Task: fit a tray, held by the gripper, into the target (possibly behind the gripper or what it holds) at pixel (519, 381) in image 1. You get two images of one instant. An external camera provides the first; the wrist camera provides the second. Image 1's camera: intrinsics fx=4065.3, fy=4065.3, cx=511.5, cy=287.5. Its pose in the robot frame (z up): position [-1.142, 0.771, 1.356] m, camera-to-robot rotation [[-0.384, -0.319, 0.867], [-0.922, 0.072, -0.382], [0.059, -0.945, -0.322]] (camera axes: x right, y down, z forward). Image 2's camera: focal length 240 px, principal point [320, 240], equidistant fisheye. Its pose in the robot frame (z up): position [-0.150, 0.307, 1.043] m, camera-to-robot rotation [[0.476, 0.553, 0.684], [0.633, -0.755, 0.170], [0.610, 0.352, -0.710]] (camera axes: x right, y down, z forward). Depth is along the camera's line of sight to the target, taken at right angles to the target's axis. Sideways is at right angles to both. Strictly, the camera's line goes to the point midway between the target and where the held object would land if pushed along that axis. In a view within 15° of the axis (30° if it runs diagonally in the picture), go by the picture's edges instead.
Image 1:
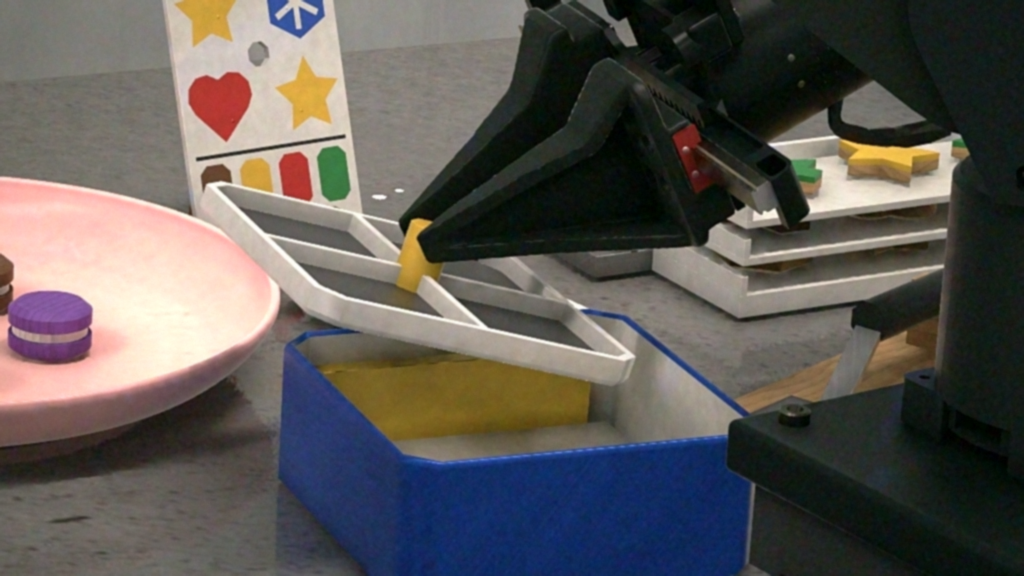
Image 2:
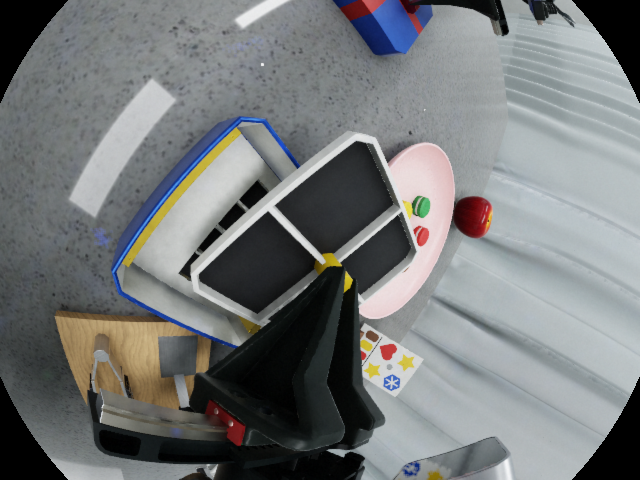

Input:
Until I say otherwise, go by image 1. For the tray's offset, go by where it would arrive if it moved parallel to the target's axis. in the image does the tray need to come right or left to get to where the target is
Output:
right
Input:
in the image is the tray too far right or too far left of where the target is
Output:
too far left
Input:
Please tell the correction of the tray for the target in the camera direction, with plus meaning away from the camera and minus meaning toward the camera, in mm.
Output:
-12.7 mm
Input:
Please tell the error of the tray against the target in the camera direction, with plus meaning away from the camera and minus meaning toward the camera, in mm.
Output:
+12.7 mm
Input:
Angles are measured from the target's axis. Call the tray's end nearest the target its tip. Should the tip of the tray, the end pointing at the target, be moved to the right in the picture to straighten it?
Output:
Yes
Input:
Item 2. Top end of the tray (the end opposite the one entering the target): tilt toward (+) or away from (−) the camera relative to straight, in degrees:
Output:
-6°
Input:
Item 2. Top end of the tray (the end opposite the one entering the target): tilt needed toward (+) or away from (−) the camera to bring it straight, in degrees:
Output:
6°
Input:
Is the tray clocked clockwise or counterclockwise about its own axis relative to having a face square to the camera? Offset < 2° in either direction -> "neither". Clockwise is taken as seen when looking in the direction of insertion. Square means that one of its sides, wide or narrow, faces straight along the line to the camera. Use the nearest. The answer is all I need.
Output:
counterclockwise
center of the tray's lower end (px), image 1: [409, 295]
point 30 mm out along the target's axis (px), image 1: [525, 289]
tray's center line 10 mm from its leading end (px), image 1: [419, 265]
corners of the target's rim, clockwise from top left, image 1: [282, 334], [613, 308], [767, 430], [414, 464]
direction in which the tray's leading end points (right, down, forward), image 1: [-0.32, 0.92, 0.21]
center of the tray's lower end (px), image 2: [323, 259]
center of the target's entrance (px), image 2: [248, 258]
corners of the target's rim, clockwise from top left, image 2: [254, 109], [349, 238], [253, 353], [107, 284]
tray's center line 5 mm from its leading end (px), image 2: [326, 264]
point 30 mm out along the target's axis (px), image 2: [272, 284]
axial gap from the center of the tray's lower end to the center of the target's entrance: 21.2 mm
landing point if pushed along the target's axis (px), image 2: [302, 245]
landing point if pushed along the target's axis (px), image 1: [405, 360]
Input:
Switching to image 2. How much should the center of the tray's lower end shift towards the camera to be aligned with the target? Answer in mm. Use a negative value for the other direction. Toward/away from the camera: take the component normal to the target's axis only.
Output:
26.3
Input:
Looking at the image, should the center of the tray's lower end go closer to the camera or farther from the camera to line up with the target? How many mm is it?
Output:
closer, 26.3 mm
